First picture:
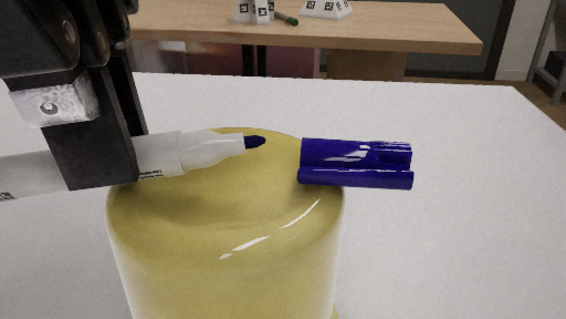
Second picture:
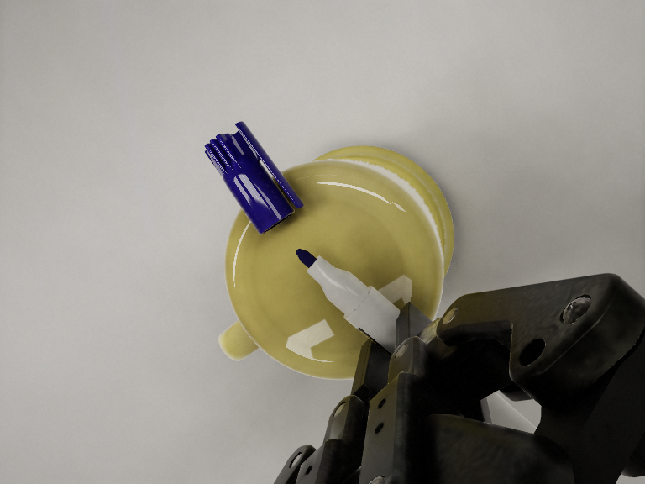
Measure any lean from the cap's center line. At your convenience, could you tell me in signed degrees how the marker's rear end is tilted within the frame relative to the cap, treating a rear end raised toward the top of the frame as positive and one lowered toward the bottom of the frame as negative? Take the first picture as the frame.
-12°

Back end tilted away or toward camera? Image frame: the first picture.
toward

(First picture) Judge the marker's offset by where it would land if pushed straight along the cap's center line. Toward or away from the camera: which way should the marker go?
Away from the camera

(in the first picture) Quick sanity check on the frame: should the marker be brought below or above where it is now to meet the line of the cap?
Below
